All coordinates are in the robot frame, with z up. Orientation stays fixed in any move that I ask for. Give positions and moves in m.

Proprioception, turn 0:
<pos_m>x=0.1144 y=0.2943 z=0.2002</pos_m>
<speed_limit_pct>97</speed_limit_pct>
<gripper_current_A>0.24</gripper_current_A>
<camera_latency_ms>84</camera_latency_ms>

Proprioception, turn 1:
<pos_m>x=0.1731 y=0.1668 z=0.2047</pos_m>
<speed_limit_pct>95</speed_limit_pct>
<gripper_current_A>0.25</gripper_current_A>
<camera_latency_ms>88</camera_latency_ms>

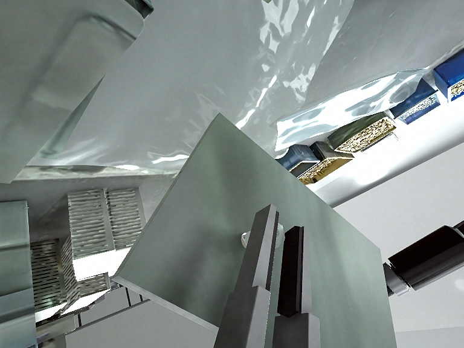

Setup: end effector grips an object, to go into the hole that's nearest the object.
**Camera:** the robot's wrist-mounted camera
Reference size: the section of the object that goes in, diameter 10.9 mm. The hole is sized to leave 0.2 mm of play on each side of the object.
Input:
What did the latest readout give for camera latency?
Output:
88 ms

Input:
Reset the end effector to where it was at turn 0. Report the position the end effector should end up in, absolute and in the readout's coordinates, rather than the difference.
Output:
x=0.1144 y=0.2943 z=0.2002

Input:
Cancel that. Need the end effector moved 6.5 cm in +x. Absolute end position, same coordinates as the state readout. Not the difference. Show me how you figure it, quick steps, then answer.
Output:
Now at x=0.1731 y=0.1668 z=0.2047
Move by x=0.0650 y=0.0000 z=0.0000
x: 0.1731 + 0.0650 = 0.2381
y: 0.1668 + 0.0000 = 0.1668
z: 0.2047 + 0.0000 = 0.2047
=> x=0.2381 y=0.1668 z=0.2047
